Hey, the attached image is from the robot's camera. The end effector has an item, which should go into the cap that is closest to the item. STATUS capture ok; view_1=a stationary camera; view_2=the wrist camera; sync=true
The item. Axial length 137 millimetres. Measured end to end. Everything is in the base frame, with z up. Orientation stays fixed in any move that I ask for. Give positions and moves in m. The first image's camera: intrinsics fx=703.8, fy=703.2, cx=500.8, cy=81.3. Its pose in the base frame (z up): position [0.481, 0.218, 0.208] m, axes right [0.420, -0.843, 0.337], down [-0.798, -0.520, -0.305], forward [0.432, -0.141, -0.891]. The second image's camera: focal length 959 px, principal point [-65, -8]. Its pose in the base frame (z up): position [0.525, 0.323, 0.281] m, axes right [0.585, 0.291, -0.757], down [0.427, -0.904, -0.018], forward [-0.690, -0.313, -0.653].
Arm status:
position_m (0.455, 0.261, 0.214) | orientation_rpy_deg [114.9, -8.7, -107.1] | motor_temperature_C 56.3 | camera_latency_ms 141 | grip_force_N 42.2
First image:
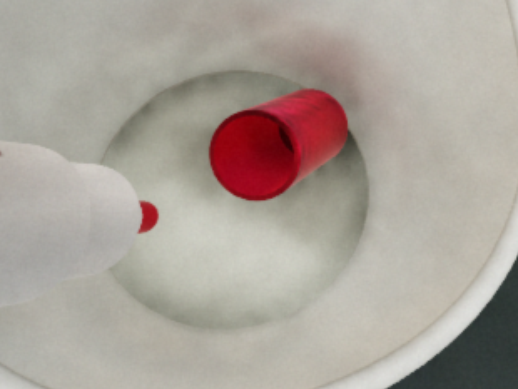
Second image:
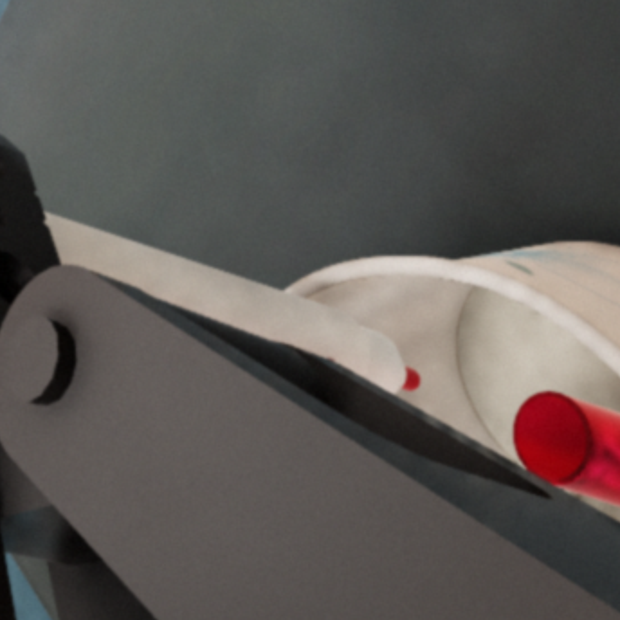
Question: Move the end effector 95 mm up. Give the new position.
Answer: (0.455, 0.261, 0.309)

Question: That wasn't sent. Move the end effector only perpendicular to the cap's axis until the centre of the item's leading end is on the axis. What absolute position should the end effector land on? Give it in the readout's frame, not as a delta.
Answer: (0.457, 0.260, 0.215)
